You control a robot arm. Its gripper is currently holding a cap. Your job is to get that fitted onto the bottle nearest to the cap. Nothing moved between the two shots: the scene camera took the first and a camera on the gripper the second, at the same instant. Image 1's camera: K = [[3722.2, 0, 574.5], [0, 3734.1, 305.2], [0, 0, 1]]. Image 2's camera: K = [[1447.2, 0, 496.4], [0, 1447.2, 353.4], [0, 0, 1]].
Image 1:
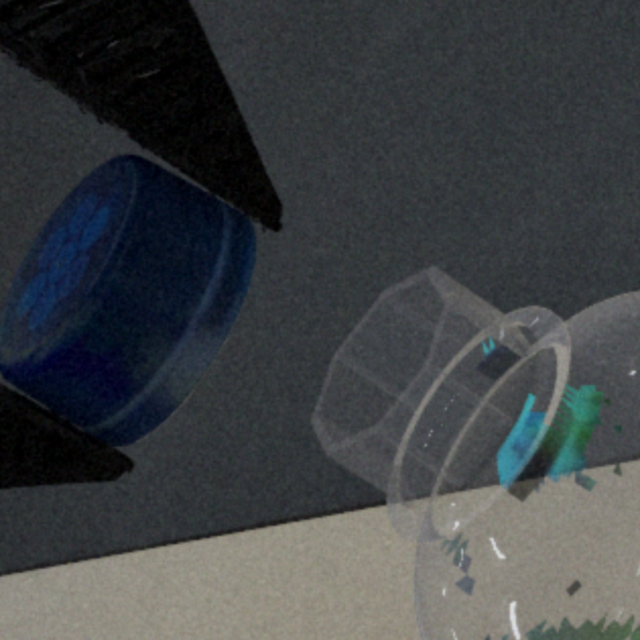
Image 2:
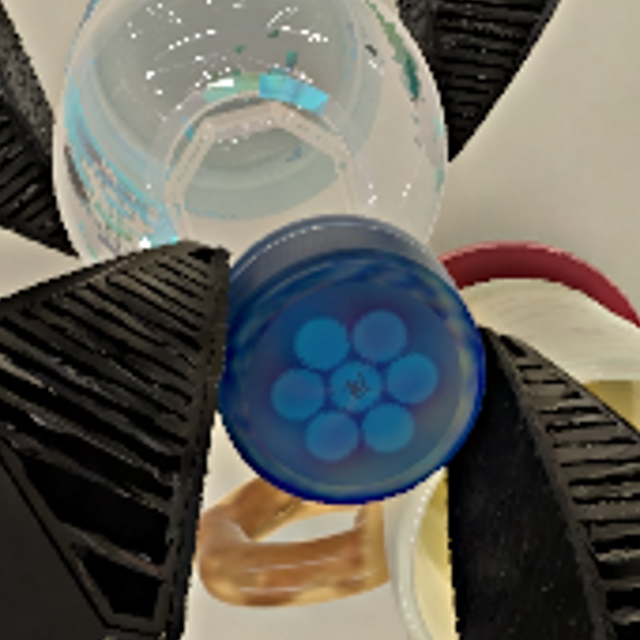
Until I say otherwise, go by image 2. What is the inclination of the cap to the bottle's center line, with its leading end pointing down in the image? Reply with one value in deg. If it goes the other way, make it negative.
-2
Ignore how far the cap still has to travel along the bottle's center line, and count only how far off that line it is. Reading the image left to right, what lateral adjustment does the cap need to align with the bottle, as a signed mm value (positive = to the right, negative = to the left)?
-6.5 mm
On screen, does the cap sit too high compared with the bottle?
No
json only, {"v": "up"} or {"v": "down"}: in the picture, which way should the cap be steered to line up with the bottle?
{"v": "up"}
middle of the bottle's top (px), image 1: (380, 359)
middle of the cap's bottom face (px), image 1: (179, 331)
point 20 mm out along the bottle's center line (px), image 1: (248, 271)
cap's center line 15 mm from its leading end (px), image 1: (73, 268)
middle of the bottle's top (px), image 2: (268, 213)
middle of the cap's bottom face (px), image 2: (336, 338)
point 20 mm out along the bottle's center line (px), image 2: (277, 248)
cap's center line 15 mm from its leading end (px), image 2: (353, 381)
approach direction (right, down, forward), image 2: [-0.20, -0.30, 0.93]
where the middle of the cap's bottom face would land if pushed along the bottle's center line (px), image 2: (321, 296)
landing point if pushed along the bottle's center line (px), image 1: (309, 416)
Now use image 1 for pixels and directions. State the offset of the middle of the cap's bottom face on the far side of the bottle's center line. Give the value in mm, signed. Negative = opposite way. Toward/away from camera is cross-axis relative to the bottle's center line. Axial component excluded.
8.4
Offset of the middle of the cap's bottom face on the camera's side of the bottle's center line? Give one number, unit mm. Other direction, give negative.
-8.4
